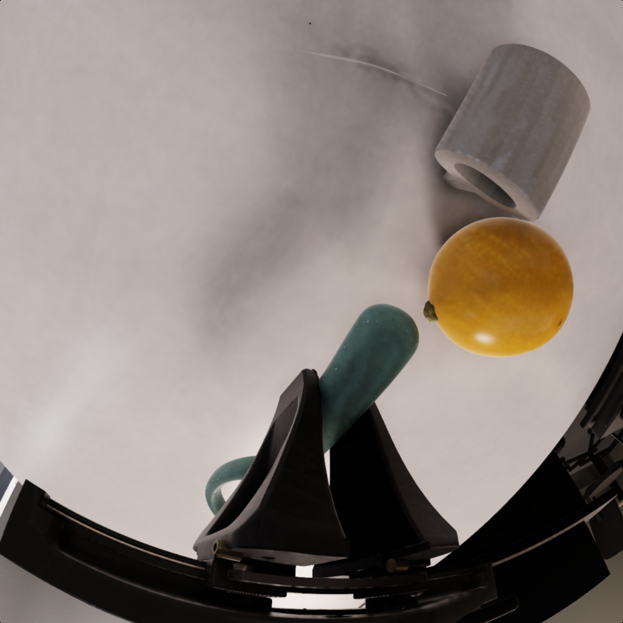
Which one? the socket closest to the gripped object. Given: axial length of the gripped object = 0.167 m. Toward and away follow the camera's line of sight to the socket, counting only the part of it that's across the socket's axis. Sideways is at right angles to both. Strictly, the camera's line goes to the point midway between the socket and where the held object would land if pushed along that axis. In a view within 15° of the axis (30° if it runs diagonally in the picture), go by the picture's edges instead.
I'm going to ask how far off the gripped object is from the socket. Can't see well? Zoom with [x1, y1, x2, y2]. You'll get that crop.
[243, 40, 623, 420]
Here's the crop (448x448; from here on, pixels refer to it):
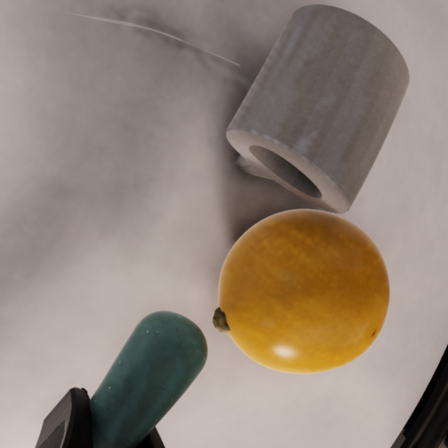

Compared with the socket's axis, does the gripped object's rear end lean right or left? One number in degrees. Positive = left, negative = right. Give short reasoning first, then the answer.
Leading end at [190, 320]
30 mm back along its center line: [132, 396]
If it were straight, that would be at [136, 394]
The difference has a component of 2.0 px left
At about 3.12 px/mm, that's 2.0 / 3.12 = 0.6 mm
Its rear end leans asin(0.6 / 30) = 1° that way, so its leading end points right
Final answer: 1

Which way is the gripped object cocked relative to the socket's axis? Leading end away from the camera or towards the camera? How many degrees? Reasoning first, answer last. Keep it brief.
If it were straight, the gripped object would be seen about 104° from end-on
It's seen about 99° from end-on
Its rear end leans 104 - 99 = 5° towards the camera, so its leading end points away from the camera
Final answer: 5 degrees away

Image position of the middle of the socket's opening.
[286, 172]

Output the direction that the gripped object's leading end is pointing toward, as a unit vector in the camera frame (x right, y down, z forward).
[0.51, -0.79, -0.33]

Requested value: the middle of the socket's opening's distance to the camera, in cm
10.8 cm

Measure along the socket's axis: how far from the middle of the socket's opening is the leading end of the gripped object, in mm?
51.5 mm

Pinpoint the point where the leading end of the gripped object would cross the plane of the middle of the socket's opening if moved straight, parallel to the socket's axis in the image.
[286, 169]
